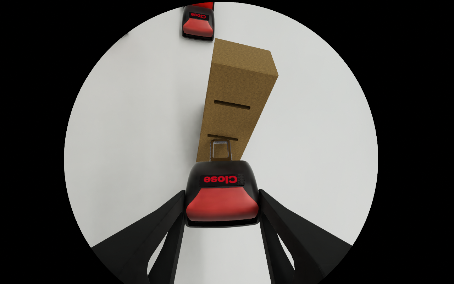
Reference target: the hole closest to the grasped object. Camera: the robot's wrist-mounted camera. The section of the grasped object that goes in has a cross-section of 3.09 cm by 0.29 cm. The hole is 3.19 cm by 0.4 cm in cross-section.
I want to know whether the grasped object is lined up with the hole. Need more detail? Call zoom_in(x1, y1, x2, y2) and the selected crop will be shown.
zoom_in(160, 100, 310, 250)
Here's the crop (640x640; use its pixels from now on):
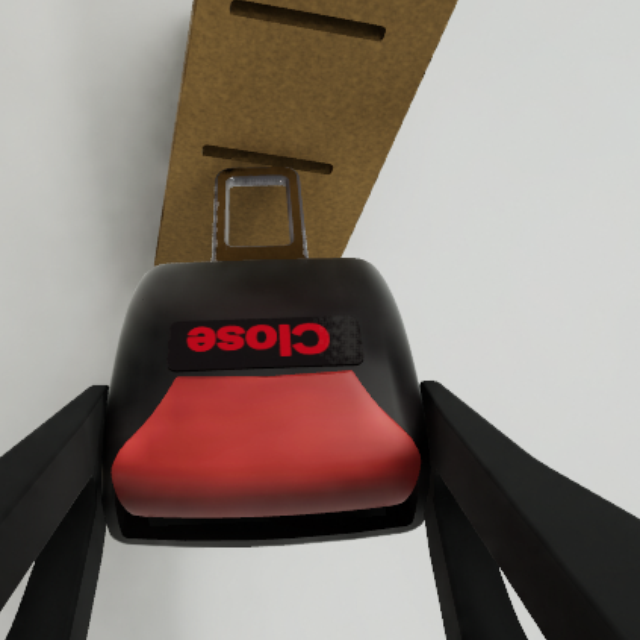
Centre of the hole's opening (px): (268, 159)
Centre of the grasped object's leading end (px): (257, 170)
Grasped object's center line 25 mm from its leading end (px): (259, 240)
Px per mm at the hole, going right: 4.2
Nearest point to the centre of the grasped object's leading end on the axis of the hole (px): (267, 167)
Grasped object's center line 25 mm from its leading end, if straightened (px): (253, 255)
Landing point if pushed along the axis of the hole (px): (257, 162)

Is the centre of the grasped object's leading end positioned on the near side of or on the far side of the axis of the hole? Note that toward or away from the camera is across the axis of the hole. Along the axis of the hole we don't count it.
Far side

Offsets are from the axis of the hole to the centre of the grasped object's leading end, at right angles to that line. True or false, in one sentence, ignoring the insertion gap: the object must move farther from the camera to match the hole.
False, it must not move farther from the camera.

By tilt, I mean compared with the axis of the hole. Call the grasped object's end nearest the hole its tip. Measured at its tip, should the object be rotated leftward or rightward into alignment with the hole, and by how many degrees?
Rightward, 3°

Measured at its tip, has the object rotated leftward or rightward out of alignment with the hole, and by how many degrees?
Leftward, 3°

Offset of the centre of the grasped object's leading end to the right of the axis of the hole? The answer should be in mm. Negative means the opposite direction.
-2.5

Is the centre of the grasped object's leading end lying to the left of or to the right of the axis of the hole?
Left

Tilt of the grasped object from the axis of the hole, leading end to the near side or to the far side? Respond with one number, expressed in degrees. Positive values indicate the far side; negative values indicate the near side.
12

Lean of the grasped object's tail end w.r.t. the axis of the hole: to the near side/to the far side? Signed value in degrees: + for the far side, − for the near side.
-12

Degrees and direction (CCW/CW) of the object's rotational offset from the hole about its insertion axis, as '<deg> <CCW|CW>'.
12 CCW

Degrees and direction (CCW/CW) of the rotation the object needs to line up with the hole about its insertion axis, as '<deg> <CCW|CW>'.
12 CW

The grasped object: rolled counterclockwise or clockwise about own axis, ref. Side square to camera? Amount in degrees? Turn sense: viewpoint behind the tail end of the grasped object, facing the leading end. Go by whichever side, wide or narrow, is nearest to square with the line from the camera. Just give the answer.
0°
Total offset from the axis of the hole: 2.8 mm
